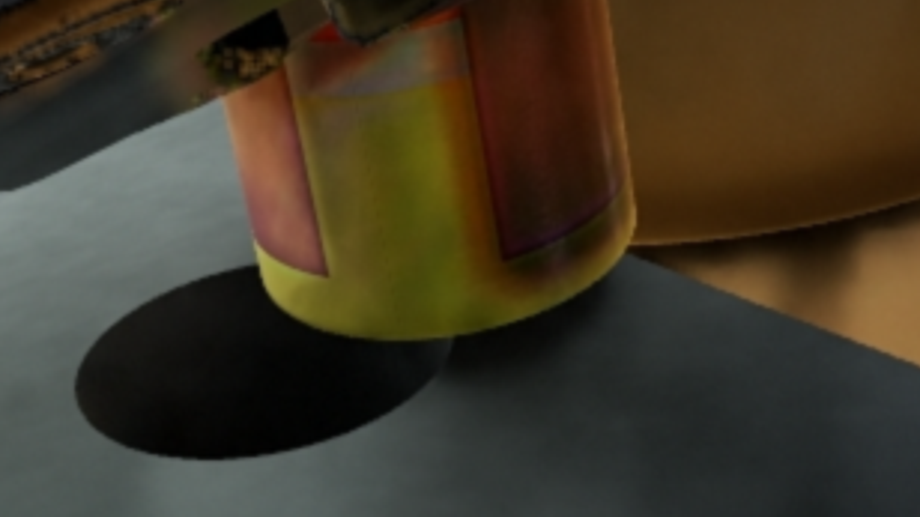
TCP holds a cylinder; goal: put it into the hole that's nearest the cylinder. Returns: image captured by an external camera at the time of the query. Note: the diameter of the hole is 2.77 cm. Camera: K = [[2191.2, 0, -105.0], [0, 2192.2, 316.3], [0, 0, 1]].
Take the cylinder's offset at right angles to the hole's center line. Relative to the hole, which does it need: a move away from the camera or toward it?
toward

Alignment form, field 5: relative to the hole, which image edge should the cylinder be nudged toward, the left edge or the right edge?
Left edge
